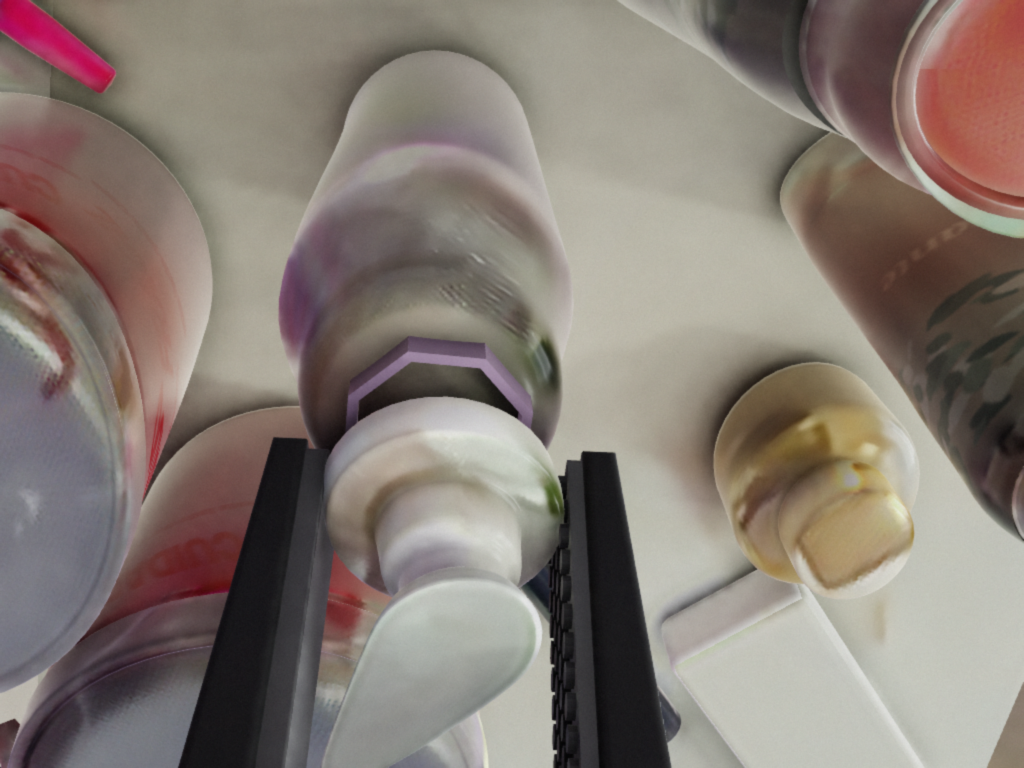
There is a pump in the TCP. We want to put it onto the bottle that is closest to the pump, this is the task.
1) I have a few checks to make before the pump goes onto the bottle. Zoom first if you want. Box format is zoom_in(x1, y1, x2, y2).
zoom_in(220, 220, 650, 650)
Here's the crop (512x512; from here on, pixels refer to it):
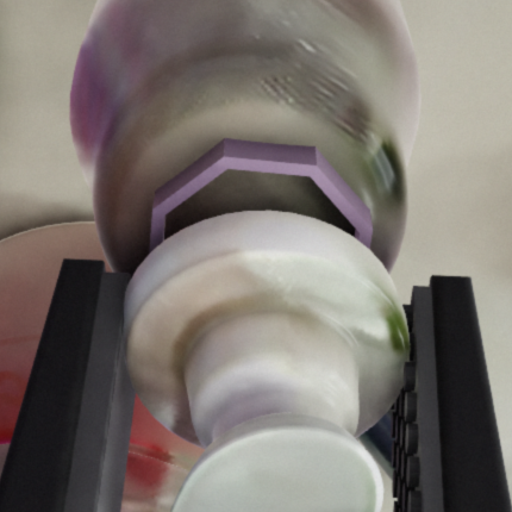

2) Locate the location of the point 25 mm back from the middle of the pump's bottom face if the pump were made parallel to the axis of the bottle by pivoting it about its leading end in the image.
[264, 449]

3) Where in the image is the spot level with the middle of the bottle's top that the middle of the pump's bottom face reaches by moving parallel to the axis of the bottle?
[261, 301]

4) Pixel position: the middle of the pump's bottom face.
[262, 316]

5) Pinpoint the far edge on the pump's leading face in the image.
[264, 415]

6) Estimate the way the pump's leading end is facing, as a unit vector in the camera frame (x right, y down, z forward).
[-0.06, -0.60, 0.80]

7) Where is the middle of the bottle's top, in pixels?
[258, 259]

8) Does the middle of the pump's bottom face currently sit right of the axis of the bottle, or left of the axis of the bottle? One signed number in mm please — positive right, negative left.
0.3

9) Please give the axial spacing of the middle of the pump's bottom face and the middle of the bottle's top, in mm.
3.4 mm

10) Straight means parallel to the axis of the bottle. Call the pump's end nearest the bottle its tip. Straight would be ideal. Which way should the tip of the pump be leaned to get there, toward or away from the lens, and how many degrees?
Away from the lens, 11°

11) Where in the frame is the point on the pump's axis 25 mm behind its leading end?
[265, 487]

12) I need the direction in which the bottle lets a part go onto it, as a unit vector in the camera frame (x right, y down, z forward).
[-0.06, -0.43, 0.90]

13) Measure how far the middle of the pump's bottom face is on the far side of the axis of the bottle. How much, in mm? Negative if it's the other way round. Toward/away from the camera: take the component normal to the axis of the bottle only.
5.4

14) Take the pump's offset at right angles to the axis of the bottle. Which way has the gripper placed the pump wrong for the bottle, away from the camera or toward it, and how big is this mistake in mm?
Away from the camera, 5.4 mm.
